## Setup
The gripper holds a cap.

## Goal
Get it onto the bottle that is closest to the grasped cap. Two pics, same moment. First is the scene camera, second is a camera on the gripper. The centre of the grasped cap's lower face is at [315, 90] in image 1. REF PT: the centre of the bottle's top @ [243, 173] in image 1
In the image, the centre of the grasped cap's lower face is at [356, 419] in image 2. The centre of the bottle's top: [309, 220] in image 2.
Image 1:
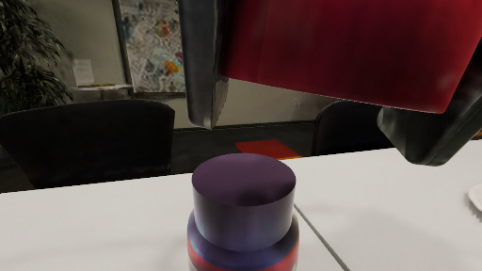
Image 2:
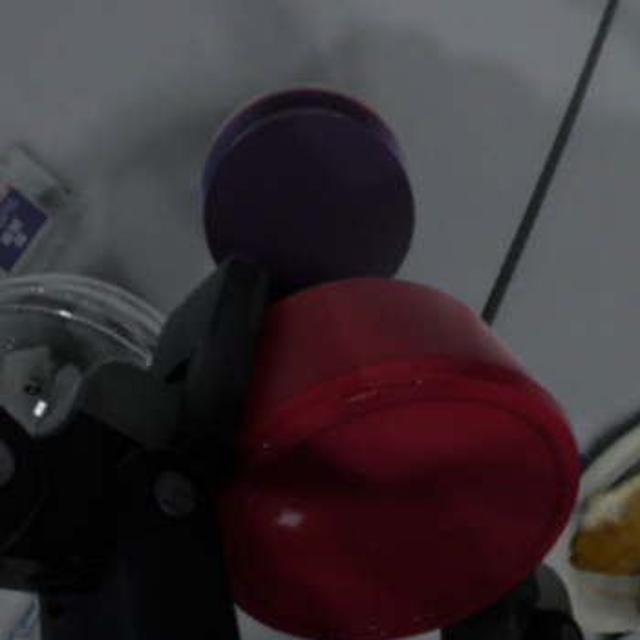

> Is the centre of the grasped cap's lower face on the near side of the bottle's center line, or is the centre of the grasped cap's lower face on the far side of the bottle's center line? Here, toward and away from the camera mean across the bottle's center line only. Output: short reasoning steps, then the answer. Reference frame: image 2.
Image 2: leading end at [356, 419], bottle at [309, 220]
Image 1: leading end at [315, 90], bottle at [243, 173]
Let g be the gap along the axis, d the offset away from image 2's camera, and s the offset to the right in image 2
s ≈ 1.0 mm
In image 2 it looks 32.7 mm out along the axis: 0.24 g + 0.97 d - 0.02 s = 32.7
In image 1 it looks 22.2 mm out along the axis: 0.87 g - 0.33 d + 0.35 s = 22.2
Solving: g = 34.7 mm, d = 25.2 mm
Final answer: Far side
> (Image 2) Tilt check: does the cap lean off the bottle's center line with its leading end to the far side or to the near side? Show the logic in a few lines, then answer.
Leading end at [356, 419]
20 mm back along its center line: [391, 500]
If it were straight, that would be at [374, 492]
The difference has a component of 12.2 px to the far side
At about 5.67 px/mm, that's 12.2 / 5.67 = 2.2 mm
Its tail end leans asin(2.2 / 20) = 6° that way, so its leading end points to the near side
Final answer: Near side
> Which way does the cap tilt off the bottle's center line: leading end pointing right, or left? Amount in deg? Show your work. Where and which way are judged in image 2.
Leading end at [356, 419]
20 mm back along its center line: [391, 500]
If it were straight, that would be at [374, 492]
The difference has a component of 15.0 px right
At about 7.39 px/mm, that's 15.0 / 7.39 = 2.0 mm
Its tail end leans asin(2.0 / 20) = 6° that way, so its leading end points left
Final answer: 6 degrees left
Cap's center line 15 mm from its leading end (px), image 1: [332, 29]
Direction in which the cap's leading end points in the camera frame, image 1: [-0.16, 0.94, 0.31]
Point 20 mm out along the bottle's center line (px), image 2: [314, 248]
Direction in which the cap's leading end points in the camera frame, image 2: [-0.30, -0.27, 0.92]
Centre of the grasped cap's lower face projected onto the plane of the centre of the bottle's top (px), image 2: [338, 335]
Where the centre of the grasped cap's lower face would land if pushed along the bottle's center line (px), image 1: [301, 199]
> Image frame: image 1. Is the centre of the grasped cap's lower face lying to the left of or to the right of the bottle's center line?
Right
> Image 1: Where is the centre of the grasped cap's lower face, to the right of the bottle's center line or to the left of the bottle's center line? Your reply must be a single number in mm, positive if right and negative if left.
21.3
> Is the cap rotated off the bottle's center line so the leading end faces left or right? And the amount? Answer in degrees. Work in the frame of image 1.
8 degrees left
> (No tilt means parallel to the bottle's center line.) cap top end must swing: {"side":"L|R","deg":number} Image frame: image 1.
{"side":"L","deg":8}
